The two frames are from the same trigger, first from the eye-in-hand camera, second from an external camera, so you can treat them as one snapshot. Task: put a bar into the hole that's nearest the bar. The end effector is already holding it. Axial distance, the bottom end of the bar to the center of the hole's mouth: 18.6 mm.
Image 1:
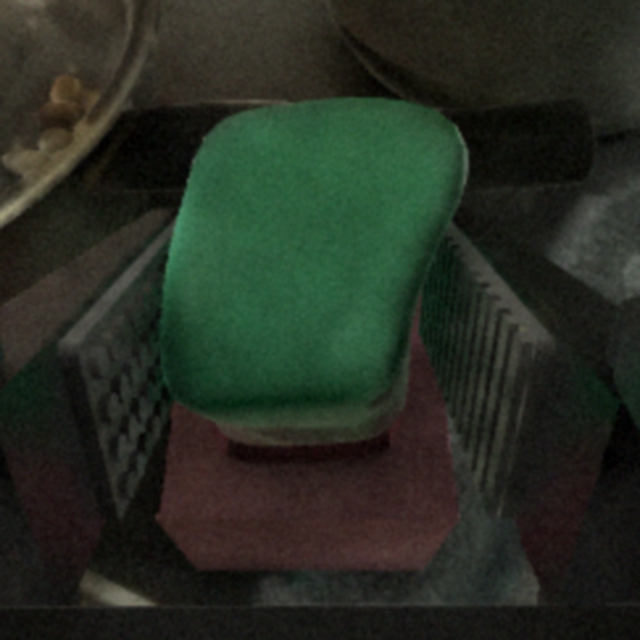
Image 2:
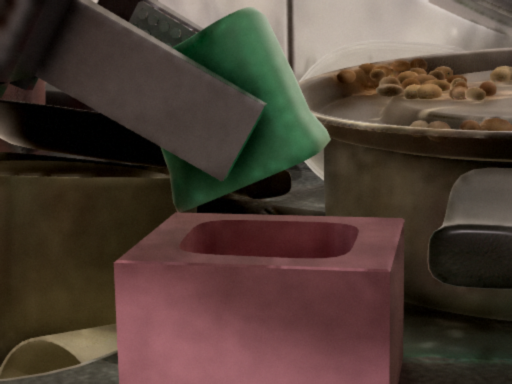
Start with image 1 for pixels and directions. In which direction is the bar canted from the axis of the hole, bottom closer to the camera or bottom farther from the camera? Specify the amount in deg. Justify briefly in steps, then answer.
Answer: If it were straight, the bar would be seen about 37° from end-on
It's seen about 13° from end-on
Its rear end leans 37 - 13 = 24° closer to the camera, so its bottom points farther from the camera
=> 24 degrees farther

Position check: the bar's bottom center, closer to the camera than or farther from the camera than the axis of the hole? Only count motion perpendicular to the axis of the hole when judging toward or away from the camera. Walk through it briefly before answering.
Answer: Image 1: bottom at (310, 330), hole at (309, 363)
Image 2: bottom at (253, 175), hole at (269, 237)
Let g be the gap along the axis, d the offset away from image 1's camera, and s the offset to the right in image 1
s ≈ 0.4 mm
In image 1 it looks 6.7 mm out along the axis: 0.55 g + 0.84 d = 6.7
In image 2 it looks 18.2 mm out along the axis: 0.97 g - 0.04 d - 0.23 s = 18.2
Solving: g = 18.7 mm, d = -4.3 mm
=> Closer

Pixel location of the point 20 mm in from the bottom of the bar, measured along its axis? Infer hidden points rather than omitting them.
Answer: (309, 303)

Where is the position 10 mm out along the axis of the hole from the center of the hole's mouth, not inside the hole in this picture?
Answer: (308, 338)

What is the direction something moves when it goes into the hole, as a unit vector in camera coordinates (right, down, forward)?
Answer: [0.00, 0.48, 0.88]

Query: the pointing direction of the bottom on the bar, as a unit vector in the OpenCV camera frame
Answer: [0.00, 0.09, 1.00]

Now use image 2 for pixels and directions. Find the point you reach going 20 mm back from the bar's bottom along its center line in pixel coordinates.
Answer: (225, 112)

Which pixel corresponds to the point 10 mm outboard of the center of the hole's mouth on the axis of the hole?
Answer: (268, 204)

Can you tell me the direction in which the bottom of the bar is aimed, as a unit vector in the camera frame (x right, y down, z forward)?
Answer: [0.41, 0.91, 0.11]

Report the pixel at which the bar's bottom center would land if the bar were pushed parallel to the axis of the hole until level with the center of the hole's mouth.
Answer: (255, 237)

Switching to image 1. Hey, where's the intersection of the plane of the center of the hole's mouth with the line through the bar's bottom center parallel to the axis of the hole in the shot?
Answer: (311, 378)

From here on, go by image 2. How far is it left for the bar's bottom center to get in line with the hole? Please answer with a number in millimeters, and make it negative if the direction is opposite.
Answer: -4.2

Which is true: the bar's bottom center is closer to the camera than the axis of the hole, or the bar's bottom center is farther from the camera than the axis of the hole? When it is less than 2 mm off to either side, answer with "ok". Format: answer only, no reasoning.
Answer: ok
